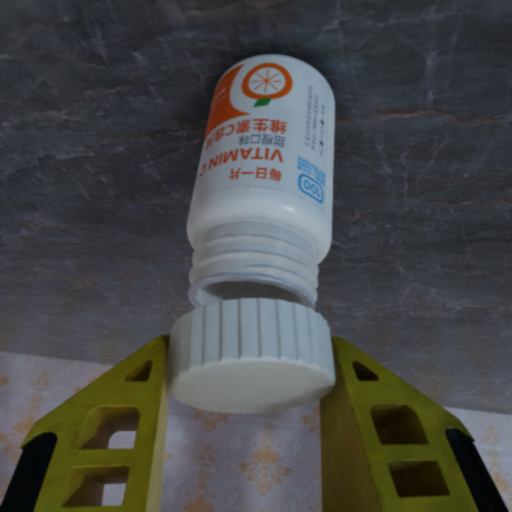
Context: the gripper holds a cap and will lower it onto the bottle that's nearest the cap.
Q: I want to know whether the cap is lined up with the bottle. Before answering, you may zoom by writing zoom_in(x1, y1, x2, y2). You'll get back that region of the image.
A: zoom_in(90, 190, 380, 480)
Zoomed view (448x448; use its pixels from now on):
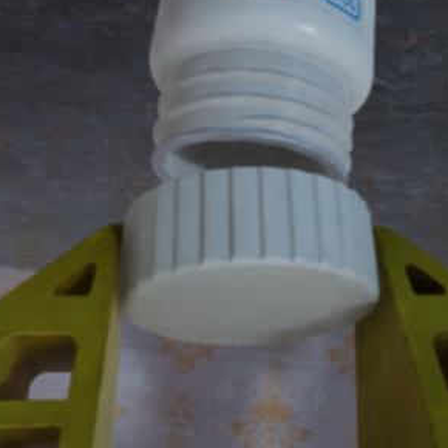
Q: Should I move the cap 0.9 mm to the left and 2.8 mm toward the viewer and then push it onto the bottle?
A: Not yet. That move goes the wrong way. Tilt the cap's tail end 7 degrees to the left and 7 degrees away from the viewer, pivoting on its leading end. Shift the cap 0.9 mm to the left and 2.8 mm away from the viewer. Then slide it straight on.
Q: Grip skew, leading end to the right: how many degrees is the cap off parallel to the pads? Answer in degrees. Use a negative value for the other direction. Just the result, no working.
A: 0
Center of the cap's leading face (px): [247, 225]
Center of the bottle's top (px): [248, 177]
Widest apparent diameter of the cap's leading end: 245 px
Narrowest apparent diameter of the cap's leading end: 103 px
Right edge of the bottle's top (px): [347, 188]
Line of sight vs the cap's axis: 66 degrees
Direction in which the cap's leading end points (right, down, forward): [-0.03, -0.83, 0.56]
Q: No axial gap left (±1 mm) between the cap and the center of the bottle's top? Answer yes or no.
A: No
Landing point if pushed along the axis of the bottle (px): [253, 172]
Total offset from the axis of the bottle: 2.9 mm
